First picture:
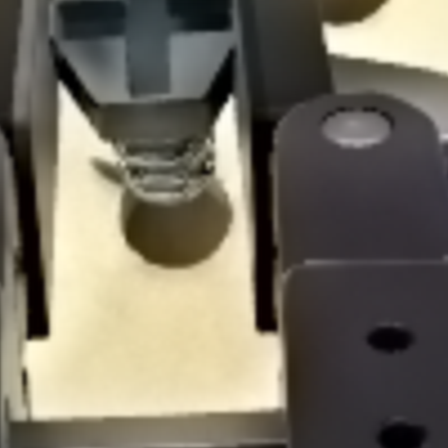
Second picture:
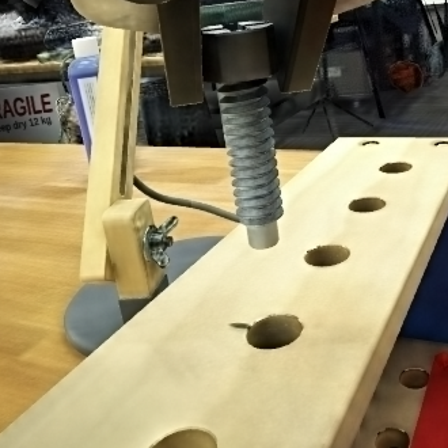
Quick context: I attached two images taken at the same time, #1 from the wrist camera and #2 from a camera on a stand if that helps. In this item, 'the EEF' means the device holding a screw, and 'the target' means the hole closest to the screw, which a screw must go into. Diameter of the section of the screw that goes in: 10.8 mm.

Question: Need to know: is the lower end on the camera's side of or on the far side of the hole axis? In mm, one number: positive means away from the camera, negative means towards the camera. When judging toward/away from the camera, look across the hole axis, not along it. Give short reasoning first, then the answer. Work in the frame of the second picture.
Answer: The second picture: lower end at [264, 243], hole at [274, 330]
The first picture: lower end at [169, 177], hole at [175, 214]
Let g be the gap along the axis, d the offset away from the second picture's camera, and s the offset to the right in the second picture
s ≈ 0.9 mm
In the second picture it looks 19.8 mm out along the axis: 0.83 g + 0.55 d = 19.8
In the first picture it looks 4.3 mm out along the axis: 0.3 g + 0.93 d - 0.22 s = 4.3
Solving: g = 26.3 mm, d = -3.6 mm
=> -3.6
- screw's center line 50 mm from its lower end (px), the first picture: [146, 21]
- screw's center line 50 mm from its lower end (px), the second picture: [235, 32]
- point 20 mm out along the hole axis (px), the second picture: [263, 260]
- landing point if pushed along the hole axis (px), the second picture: [279, 337]
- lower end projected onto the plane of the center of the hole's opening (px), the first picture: [180, 239]

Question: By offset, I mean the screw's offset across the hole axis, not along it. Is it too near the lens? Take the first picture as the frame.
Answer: Yes

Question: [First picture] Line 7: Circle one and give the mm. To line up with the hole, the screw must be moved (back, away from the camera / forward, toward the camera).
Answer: Back, away from the camera, 3.5 mm
